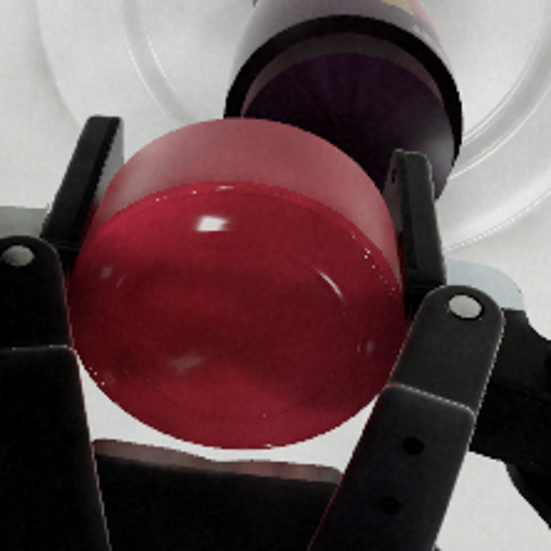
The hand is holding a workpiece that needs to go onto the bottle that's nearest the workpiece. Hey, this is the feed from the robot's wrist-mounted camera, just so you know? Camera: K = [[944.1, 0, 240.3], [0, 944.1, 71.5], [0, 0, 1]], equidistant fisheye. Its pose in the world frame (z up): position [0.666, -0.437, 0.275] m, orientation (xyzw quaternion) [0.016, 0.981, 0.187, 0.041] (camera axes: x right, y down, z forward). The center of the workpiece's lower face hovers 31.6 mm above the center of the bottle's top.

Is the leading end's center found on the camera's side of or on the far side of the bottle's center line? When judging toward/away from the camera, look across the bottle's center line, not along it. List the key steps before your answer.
Leading end at (243, 254), bottle at (345, 155)
Gap along the axis ≈ 31.6 mm
Pushed straight on, it lands at (255, 165)
Its miss has a component of 13.7 px away from the camera
Scale that way ≈ 4.62 px/mm
Offset = 13.7 / 4.62 = 3.0 mm
Answer: Far side

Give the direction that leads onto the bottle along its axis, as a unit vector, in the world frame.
[0.00, 0.00, -1.00]

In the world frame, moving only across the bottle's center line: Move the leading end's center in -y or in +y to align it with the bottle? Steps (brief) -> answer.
Move right ≈ 17.2 mm, along [-1.00, 0.05, 0.00]
Move away from the camera ≈ -3.0 mm, along [0.05, 1.00, 0.00]
y: 17.2 × 0.05 + -3.0 × 1.0 = -2.1 mm
Answer: -y

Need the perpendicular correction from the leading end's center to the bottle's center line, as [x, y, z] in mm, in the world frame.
[-17.3, -2.0, 0.0]
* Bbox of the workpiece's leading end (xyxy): [94, 116, 394, 369]
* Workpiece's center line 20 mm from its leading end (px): (233, 327)
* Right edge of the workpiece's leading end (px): (395, 259)
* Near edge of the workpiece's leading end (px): (245, 116)
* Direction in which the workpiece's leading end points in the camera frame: [0.07, -0.37, 0.92]
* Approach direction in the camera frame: [0.07, -0.37, 0.93]
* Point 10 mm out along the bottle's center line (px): (346, 180)
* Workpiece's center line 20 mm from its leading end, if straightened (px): (233, 327)
